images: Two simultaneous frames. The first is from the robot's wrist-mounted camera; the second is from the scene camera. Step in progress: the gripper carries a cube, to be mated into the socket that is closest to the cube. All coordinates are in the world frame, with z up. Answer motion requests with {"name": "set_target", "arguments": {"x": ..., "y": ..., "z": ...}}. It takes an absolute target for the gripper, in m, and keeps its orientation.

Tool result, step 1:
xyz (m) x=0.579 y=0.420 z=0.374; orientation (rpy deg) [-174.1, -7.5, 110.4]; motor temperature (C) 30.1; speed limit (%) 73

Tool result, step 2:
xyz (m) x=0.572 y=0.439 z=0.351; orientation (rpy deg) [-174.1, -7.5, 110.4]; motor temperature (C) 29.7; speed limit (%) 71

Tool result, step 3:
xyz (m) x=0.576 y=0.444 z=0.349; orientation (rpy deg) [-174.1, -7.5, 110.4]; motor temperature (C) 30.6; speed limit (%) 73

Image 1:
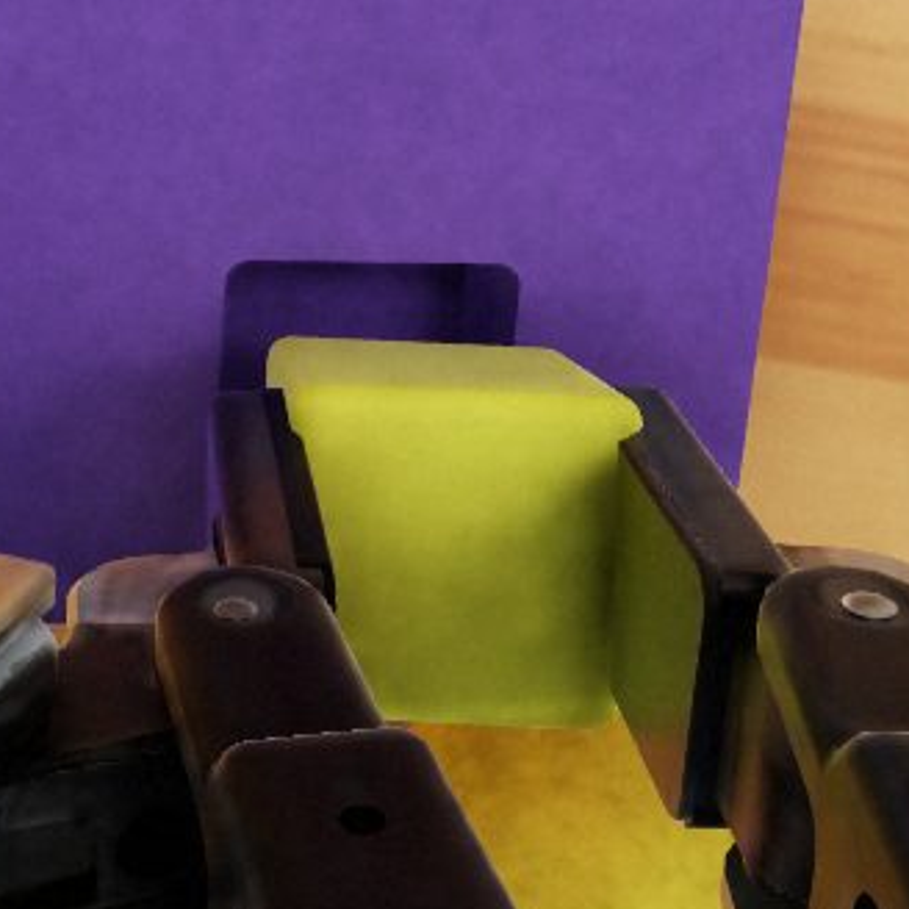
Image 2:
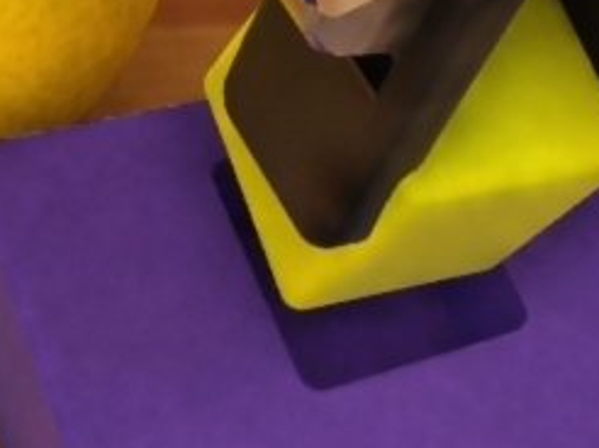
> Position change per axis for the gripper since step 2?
x=0.004 y=0.005 z=-0.002
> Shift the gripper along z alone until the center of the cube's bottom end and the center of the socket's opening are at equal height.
{"name": "set_target", "arguments": {"x": 0.576, "y": 0.444, "z": 0.342}}
